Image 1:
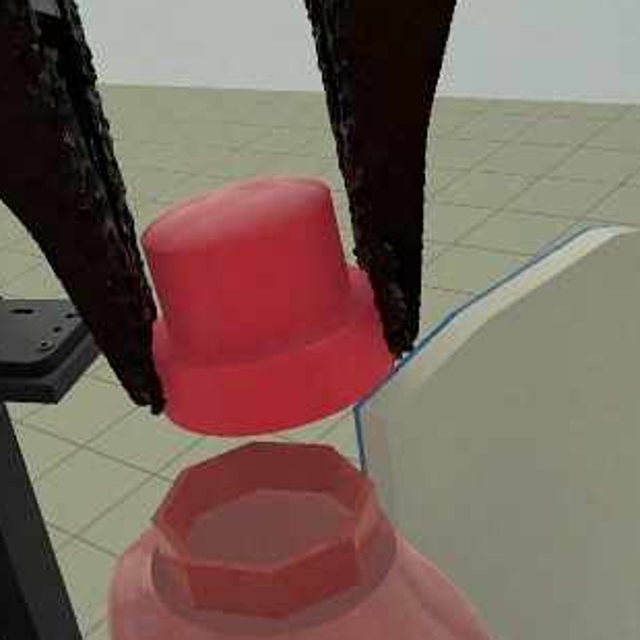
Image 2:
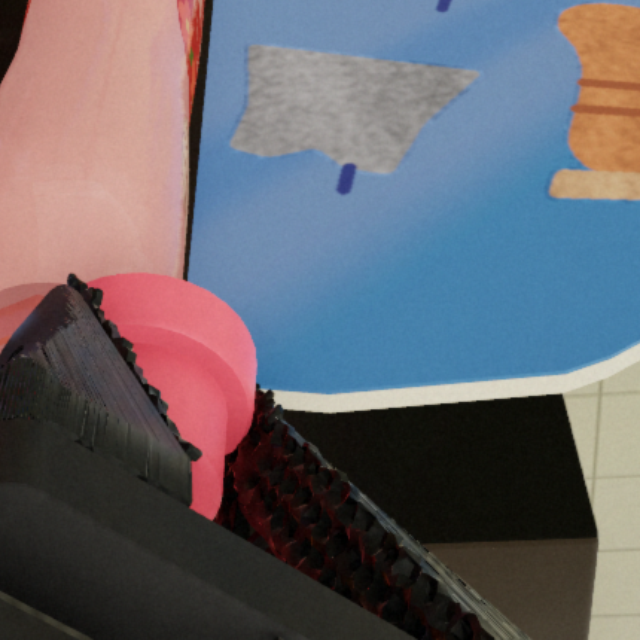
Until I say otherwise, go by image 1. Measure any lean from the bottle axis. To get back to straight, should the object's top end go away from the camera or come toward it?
Toward
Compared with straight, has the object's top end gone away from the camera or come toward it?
Away
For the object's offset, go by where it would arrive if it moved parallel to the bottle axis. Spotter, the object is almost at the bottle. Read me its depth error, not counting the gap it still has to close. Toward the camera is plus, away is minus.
-23 mm
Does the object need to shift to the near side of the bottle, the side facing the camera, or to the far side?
near
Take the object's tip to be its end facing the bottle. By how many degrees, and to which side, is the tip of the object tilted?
4° to the right
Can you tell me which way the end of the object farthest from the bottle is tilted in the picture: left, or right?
Left
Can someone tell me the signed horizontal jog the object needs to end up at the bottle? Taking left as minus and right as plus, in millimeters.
-6 mm
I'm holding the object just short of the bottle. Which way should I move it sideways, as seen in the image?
Left.
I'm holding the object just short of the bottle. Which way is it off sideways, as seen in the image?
Right.
